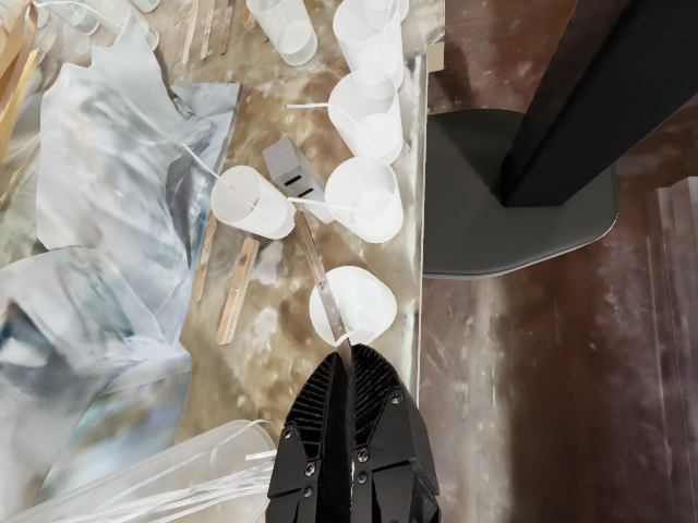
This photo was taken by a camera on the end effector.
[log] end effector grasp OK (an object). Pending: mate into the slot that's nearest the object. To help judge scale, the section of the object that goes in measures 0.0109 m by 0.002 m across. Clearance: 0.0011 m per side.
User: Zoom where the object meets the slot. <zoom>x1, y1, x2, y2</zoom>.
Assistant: <zoom>230, 170, 340, 280</zoom>
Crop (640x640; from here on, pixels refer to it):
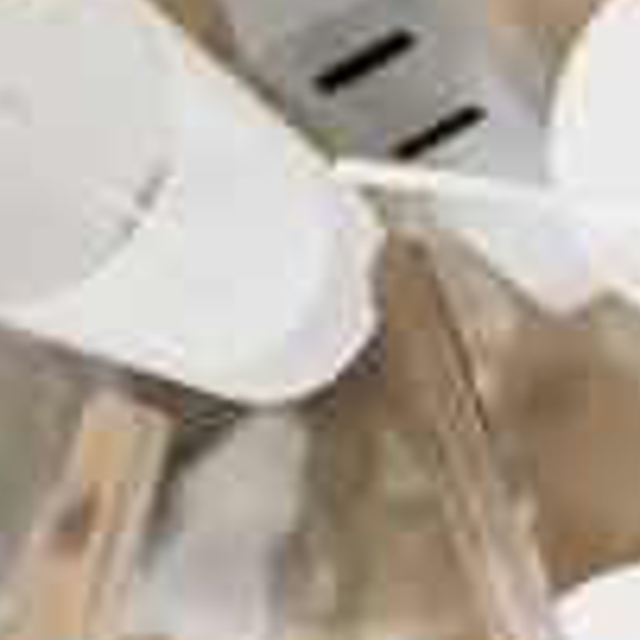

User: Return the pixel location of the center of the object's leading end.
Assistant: (387, 242)

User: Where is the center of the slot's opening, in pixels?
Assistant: (364, 62)

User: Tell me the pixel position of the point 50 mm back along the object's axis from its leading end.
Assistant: (512, 598)

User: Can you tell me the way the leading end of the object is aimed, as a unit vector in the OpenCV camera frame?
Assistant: [-0.35, -0.89, 0.29]

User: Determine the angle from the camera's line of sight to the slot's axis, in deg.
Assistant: 54°

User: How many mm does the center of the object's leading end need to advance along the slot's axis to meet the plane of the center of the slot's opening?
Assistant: 23.2 mm

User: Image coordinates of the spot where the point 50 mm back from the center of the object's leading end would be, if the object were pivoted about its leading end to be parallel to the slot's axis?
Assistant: (520, 597)

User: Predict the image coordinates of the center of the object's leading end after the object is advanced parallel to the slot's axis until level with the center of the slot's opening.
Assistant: (331, 93)
